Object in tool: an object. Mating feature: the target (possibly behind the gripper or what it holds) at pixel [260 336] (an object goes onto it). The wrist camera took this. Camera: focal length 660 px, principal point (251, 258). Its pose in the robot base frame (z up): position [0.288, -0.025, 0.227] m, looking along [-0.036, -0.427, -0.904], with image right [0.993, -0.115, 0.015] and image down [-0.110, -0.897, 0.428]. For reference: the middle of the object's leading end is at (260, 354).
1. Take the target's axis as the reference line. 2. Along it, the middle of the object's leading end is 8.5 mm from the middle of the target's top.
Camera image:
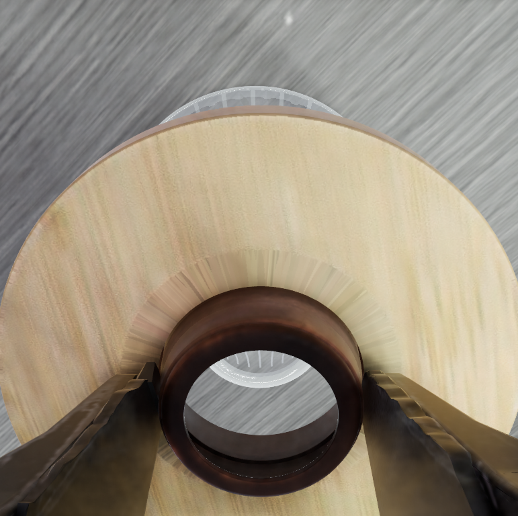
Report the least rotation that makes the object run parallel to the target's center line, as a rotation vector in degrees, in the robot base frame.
[5, 1, 0]
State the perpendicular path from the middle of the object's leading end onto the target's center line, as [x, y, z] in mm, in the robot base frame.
[0.2, -0.3, 0.0]
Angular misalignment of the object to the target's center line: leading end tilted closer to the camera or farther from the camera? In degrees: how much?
farther, 5°
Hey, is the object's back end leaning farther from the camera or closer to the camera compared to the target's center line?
closer
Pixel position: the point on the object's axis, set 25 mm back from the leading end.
(261, 412)
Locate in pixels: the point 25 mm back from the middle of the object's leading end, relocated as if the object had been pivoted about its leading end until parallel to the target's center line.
(264, 420)
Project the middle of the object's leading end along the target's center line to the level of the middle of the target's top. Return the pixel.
(259, 335)
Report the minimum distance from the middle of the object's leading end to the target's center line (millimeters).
0.4 mm
